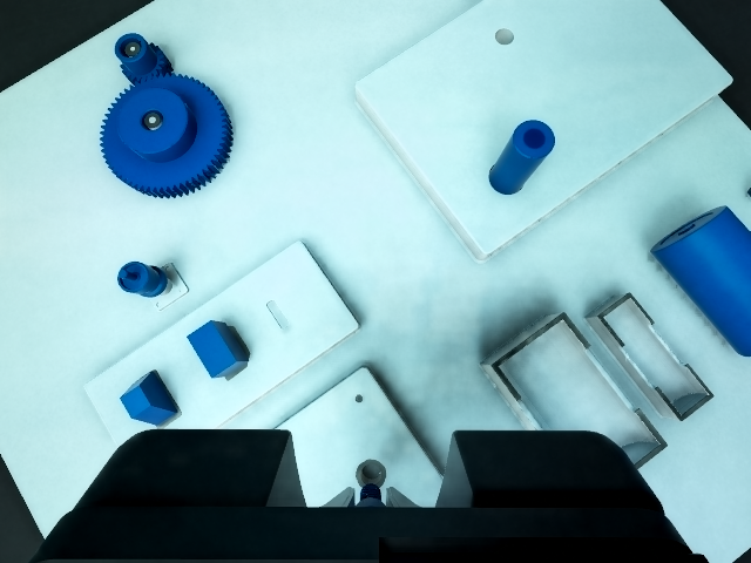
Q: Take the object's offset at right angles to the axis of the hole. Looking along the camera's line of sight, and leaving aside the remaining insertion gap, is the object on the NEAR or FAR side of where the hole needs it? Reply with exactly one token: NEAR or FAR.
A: FAR
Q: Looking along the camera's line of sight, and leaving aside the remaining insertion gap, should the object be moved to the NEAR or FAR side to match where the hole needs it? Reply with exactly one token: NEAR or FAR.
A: NEAR
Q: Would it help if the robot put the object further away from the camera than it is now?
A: No
